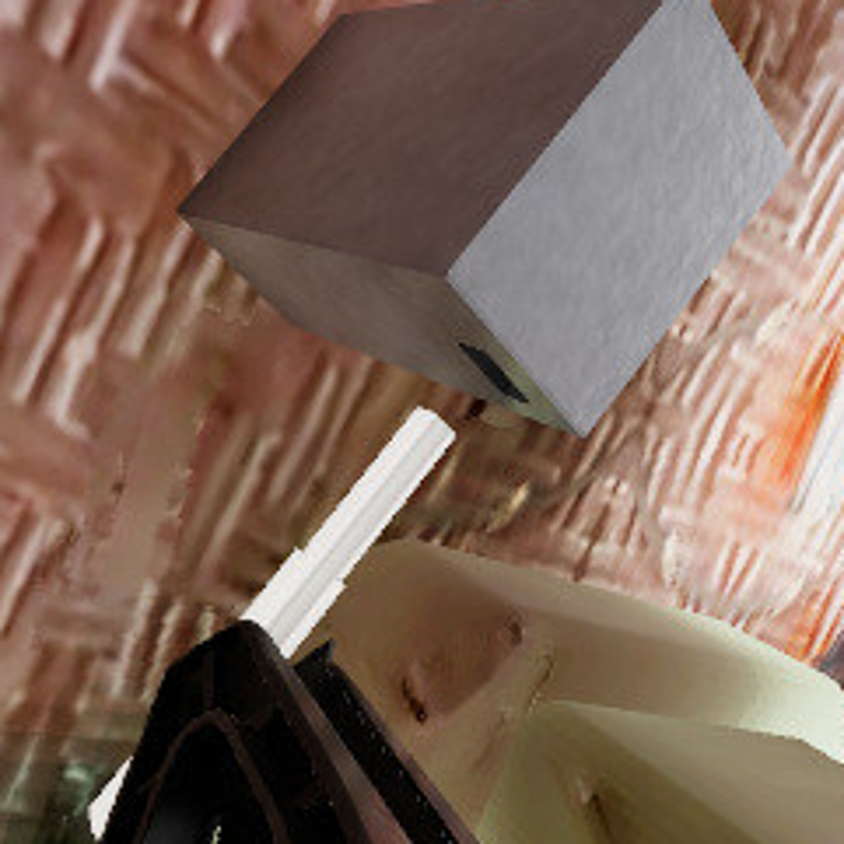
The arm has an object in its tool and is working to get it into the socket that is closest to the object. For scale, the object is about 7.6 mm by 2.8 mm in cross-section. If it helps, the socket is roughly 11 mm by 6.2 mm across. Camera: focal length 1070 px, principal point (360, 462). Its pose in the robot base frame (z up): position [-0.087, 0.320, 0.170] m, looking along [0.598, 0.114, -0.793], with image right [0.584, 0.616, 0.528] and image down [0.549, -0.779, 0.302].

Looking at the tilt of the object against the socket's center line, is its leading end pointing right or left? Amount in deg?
right, 0.4°

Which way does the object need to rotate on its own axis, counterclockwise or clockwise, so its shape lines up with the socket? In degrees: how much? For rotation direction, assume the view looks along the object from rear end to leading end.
Hard to tell from this view: somewhere between 17.0° clockwise and 11.0° counterclockwise. I'd look again from closer, or from another side.

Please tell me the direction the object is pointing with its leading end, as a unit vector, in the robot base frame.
[-0.01, 1.00, 0.02]

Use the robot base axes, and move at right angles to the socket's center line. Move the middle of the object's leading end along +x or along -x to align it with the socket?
-x

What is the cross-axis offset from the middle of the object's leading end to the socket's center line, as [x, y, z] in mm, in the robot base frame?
[-2.0, 0.0, 5.7]

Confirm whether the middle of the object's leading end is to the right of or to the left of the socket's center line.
left

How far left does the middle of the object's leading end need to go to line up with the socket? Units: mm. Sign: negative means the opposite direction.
-2.0

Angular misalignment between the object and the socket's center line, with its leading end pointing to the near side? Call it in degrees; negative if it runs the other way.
1.0

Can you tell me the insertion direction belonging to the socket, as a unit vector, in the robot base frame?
[0.00, 1.00, 0.00]

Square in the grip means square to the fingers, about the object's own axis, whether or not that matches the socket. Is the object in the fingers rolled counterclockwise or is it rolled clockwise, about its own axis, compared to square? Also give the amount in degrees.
Unclear from this view: probably between 6.0° clockwise and 22.0° counterclockwise. A closer look or another angle would help.

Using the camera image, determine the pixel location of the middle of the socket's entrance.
(494, 374)

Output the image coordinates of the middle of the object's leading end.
(438, 419)

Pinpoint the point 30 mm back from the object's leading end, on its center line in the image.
(291, 605)

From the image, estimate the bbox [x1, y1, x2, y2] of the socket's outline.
[455, 341, 533, 406]

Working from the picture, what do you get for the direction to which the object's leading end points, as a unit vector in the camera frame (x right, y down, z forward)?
[0.62, -0.78, 0.10]

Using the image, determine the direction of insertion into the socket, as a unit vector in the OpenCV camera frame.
[0.62, -0.78, 0.11]

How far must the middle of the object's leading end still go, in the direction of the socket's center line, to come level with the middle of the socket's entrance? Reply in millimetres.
7.8 mm

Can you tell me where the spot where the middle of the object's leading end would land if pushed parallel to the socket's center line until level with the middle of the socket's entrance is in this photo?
(475, 373)

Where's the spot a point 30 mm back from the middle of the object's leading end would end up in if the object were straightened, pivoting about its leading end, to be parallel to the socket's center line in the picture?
(292, 606)

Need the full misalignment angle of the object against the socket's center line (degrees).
1.0°
